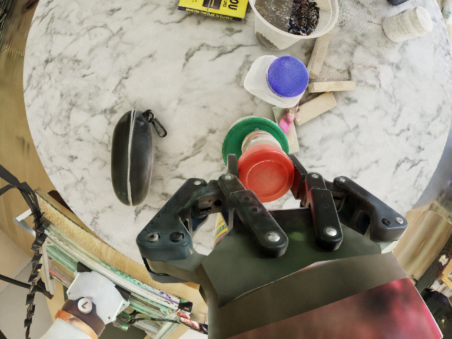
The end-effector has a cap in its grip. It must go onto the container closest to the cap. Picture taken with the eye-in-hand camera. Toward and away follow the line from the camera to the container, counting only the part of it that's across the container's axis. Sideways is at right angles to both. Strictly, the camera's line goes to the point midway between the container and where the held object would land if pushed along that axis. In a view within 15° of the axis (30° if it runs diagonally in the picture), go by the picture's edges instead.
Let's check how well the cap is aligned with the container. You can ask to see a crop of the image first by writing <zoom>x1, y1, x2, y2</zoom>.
<zoom>210, 110, 320, 220</zoom>
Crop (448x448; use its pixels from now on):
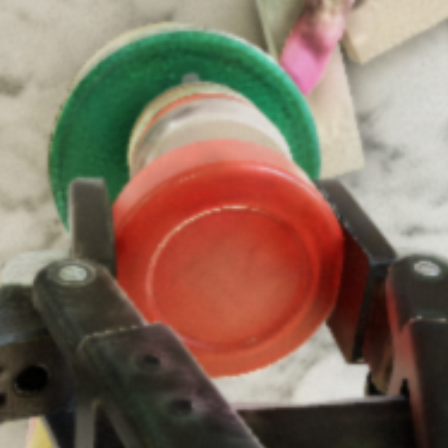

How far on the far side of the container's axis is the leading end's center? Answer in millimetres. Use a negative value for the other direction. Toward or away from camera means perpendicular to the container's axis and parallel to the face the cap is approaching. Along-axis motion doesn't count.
-8.1

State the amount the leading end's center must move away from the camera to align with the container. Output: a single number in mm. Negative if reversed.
8.1

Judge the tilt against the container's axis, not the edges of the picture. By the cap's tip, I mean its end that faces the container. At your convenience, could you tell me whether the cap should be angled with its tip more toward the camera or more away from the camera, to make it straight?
Away

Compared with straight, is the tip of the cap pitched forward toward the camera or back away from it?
The tip is pitched forward toward the camera.

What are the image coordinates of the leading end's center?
(216, 246)

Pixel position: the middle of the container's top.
(221, 197)

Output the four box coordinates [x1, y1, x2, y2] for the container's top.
[143, 119, 297, 270]

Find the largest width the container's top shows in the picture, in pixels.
155 px

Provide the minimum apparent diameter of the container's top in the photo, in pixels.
147 px

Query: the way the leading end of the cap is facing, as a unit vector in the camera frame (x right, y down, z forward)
[-0.01, -0.45, 0.89]

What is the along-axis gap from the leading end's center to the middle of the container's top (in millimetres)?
53.9 mm

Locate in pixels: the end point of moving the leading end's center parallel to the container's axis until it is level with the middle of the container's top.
(188, 178)

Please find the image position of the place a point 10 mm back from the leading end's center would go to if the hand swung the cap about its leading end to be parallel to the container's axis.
(223, 264)
